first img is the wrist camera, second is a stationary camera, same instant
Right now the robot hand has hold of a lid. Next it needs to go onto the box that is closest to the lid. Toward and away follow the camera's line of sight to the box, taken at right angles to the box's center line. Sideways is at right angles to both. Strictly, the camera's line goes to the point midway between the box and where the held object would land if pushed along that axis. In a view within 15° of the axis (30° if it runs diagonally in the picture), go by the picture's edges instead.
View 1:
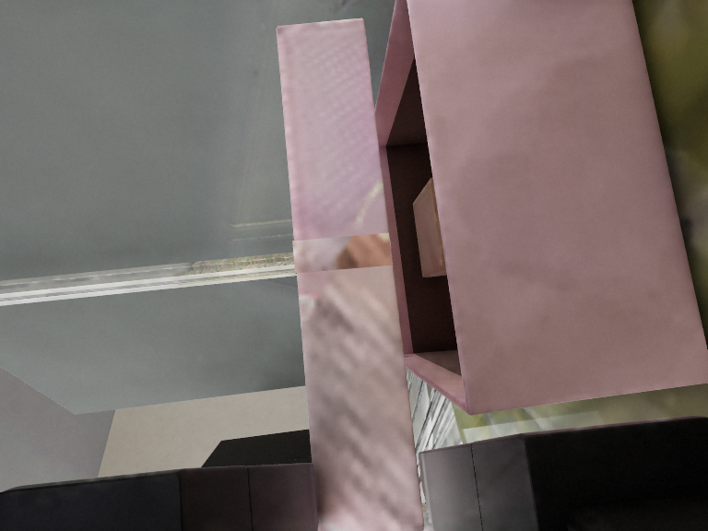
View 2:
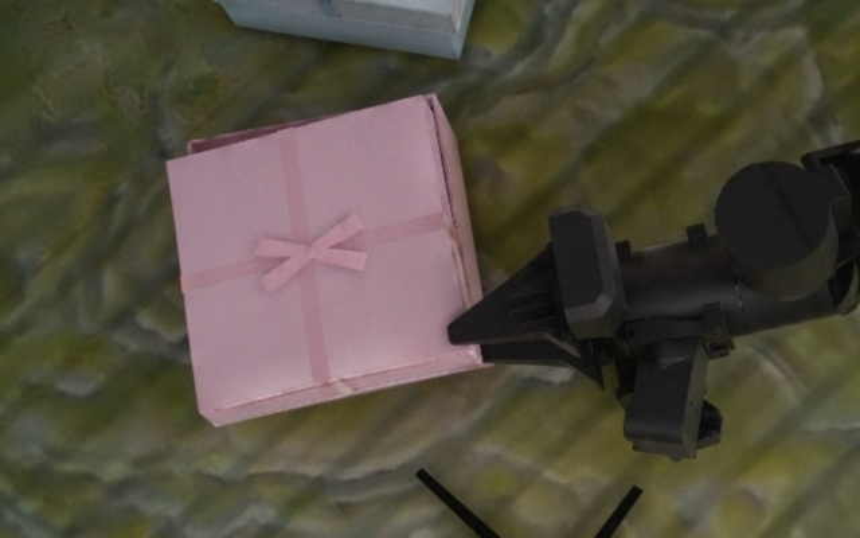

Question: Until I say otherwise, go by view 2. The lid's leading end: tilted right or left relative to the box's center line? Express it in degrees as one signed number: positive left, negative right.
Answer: -3.3
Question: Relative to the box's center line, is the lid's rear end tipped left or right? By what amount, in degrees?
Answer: Left, 3.3°
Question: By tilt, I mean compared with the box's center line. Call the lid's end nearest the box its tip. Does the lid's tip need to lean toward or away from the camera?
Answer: It needs to lean away from the camera.
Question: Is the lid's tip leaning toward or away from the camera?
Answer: It's leaning toward the camera.
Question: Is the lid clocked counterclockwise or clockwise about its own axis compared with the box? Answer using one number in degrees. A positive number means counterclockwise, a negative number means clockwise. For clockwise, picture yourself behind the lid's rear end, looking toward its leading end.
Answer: 0.6
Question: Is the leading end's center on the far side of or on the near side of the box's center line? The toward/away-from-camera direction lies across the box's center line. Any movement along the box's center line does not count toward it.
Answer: Near side
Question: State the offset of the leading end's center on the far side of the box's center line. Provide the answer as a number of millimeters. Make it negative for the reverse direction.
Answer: -22.3
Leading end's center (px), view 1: (380, 276)
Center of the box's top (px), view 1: (396, 223)
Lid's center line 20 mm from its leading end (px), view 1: (339, 280)
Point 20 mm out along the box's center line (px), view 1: (355, 227)
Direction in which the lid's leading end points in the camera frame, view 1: [0.99, -0.11, -0.01]
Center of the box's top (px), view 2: (328, 233)
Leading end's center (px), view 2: (327, 268)
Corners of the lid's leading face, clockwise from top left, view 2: (179, 176), (437, 112), (483, 366), (215, 428)
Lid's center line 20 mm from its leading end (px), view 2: (318, 257)
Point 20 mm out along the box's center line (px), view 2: (321, 221)
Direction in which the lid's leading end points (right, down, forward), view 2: [0.23, 0.31, 0.92]
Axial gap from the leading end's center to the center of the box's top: 10.6 mm
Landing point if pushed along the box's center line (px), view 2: (331, 274)
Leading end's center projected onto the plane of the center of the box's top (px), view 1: (402, 273)
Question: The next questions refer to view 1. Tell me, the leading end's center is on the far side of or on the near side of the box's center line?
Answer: Near side
